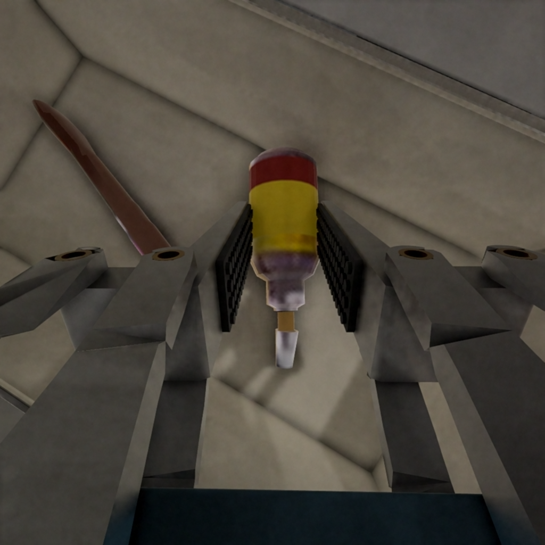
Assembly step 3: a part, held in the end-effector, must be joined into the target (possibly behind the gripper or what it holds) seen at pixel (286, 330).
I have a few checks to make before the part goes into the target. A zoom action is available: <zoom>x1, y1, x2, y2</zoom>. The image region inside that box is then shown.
<zoom>230, 260, 330, 360</zoom>
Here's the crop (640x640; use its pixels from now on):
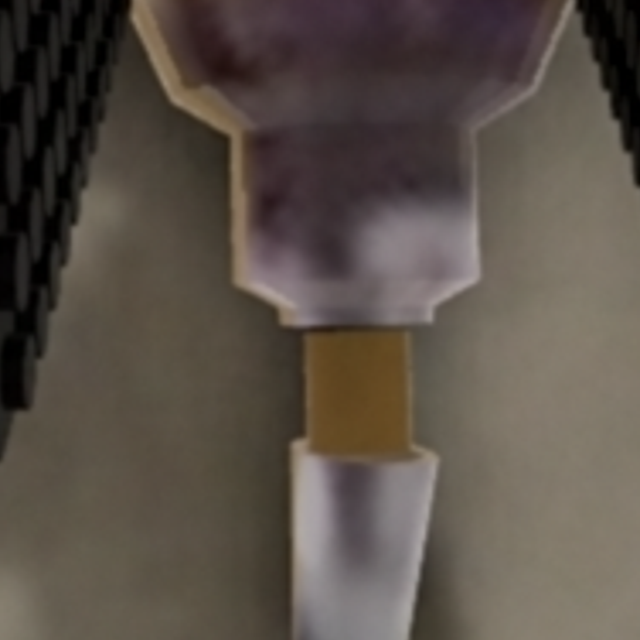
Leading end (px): x=359, y=450
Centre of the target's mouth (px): x=364, y=451
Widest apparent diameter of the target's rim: 120 px
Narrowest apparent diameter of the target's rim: 19 px
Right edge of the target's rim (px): x=424, y=456
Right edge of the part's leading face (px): x=412, y=449
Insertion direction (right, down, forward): [-0.08, 1.00, -0.04]
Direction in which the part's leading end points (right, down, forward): [0.02, 0.99, -0.12]
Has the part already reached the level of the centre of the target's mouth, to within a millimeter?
Yes
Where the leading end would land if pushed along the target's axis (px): x=359, y=458
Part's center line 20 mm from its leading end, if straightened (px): x=381, y=166
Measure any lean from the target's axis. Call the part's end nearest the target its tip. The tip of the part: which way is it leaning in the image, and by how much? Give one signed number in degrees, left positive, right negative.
-6°
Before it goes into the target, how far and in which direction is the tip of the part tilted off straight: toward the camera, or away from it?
4° toward the camera
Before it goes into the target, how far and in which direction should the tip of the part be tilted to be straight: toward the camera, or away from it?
4° away from the camera
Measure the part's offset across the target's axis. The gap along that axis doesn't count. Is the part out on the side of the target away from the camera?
No
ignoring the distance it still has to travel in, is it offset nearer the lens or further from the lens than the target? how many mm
nearer the lens, 3.4 mm
